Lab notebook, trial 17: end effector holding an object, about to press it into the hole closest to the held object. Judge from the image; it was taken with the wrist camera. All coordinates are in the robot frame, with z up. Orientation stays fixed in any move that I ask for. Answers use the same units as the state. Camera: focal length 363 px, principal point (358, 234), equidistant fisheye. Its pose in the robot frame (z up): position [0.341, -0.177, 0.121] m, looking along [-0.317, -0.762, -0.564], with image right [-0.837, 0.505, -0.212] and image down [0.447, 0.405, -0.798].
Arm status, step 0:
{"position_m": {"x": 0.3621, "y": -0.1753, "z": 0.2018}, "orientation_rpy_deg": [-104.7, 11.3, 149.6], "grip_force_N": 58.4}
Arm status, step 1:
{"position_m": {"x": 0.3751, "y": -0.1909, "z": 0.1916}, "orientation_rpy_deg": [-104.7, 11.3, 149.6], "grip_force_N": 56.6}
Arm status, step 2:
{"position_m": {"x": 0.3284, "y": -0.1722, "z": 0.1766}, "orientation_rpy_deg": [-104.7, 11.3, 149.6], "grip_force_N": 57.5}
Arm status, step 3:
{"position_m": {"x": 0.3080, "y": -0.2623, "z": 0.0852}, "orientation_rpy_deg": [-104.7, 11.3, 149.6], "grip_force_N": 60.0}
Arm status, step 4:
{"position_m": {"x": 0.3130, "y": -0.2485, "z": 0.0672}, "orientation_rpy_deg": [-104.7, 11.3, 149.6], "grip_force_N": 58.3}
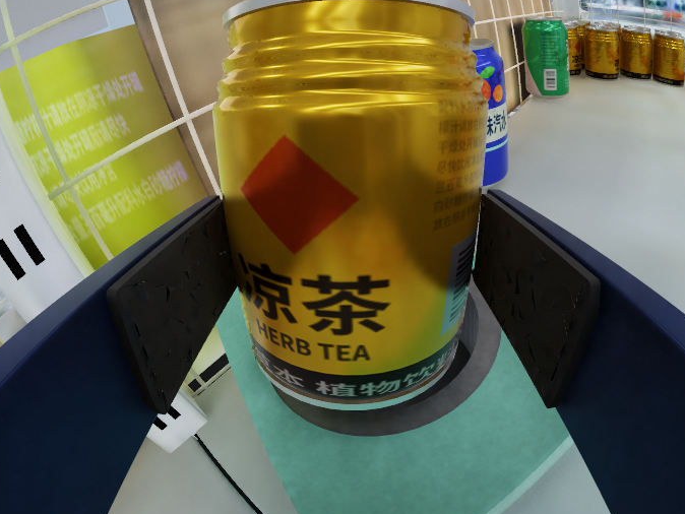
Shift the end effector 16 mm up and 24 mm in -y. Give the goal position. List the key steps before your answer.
Now at {"x": 0.3130, "y": -0.2485, "z": 0.0672}
Move by {"x": 0.0000, "y": -0.0240, "z": 0.0160}
x: 0.3130 + 0.0000 = 0.3130
y: -0.2485 - 0.0240 = -0.2725
z: 0.0672 + 0.0160 = 0.0832
Final answer: {"x": 0.3130, "y": -0.2725, "z": 0.0832}
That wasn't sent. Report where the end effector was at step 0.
{"x": 0.3621, "y": -0.1753, "z": 0.2018}
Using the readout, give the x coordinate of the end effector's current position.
0.3130
